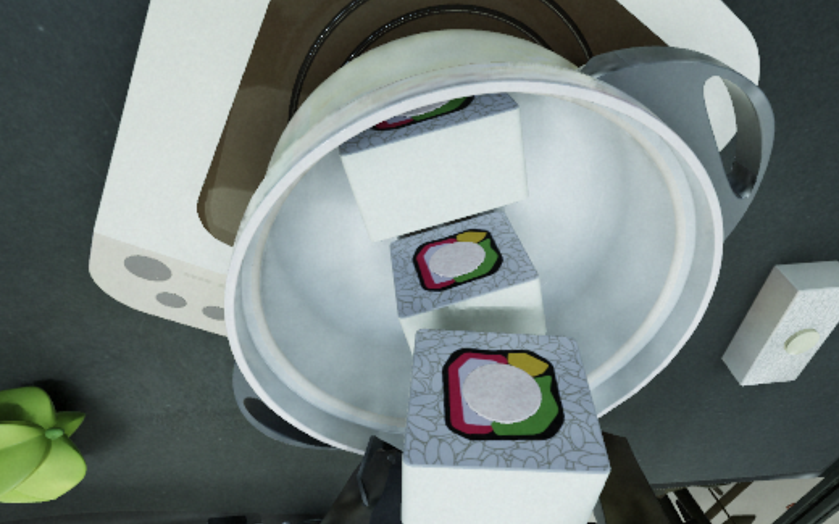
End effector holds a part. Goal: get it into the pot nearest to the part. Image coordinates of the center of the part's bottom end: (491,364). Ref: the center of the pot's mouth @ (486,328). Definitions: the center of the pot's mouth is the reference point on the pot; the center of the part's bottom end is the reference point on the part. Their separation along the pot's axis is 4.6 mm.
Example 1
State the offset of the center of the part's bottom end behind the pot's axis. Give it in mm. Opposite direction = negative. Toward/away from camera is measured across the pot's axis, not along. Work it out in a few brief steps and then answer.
Leading end at (491,364), pot at (486,328)
Gap along the axis ≈ 4.6 mm
Pushed straight in, it lands at (487,350)
Its miss has a component of 21.1 px away from the viewer
Scale that way ≈ 2.79 px/mm
Offset = 21.1 / 2.79 = 7.6 mm
=> 7.6
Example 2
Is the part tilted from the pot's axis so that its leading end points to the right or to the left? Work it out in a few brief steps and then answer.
Leading end at (491,364)
30 mm back along its center line: (499,472)
If it were straight, that would be at (523,475)
The difference has a component of 22.2 px to the left
At about 5.05 px/mm, that's 22.2 / 5.05 = 4.4 mm
Its tail end leans asin(4.4 / 30) = 8° that way, so its leading end points to the right
=> Right
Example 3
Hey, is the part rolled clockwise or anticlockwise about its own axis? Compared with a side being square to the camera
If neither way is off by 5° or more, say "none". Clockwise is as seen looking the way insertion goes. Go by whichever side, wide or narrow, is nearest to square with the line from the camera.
Clockwise
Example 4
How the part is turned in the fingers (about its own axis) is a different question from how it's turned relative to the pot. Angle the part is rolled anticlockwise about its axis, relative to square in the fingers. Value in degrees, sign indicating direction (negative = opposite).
-16
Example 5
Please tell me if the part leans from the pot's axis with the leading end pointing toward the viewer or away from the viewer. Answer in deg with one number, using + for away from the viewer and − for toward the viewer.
6
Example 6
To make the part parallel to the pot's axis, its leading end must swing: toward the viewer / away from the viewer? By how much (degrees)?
Toward, 6°
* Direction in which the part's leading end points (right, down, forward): [-0.01, -0.63, 0.77]
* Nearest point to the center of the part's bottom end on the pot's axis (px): (491,342)
